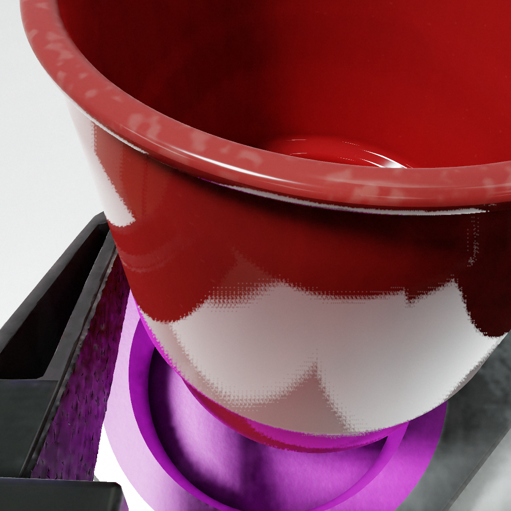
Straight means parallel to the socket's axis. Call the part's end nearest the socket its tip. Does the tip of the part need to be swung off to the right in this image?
Yes.
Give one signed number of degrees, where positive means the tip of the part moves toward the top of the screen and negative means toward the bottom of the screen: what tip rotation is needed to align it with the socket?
14
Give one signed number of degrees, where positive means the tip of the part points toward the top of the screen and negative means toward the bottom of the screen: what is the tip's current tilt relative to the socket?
-14
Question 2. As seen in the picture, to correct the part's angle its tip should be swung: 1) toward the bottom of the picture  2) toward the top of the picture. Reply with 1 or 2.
2
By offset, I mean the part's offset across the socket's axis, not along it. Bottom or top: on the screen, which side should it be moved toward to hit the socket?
bottom
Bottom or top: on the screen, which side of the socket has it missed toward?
top
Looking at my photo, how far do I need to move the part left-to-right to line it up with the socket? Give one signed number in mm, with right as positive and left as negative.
-8.9 mm
